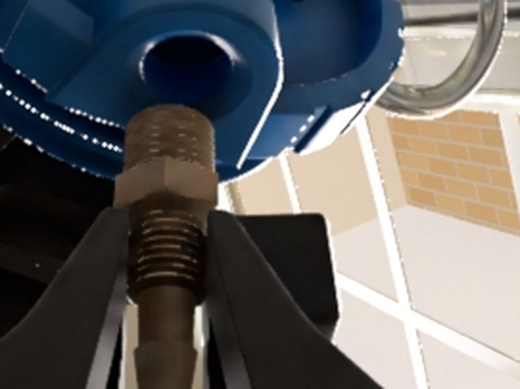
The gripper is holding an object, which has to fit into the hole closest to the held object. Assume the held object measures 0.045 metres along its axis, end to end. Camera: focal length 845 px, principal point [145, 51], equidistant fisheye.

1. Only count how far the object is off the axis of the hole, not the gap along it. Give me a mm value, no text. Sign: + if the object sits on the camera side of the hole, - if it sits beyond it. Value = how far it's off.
-9

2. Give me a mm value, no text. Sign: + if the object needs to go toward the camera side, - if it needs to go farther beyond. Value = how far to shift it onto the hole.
9

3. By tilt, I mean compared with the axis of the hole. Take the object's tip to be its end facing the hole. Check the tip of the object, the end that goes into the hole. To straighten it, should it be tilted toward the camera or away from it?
Away from it

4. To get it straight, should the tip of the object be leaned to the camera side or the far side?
Lean it 3° to the far side.

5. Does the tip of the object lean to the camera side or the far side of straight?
It leans to the camera side, by 3°.

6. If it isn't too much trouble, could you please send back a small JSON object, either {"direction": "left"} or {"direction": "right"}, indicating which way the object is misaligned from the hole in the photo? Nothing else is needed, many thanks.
{"direction": "left"}
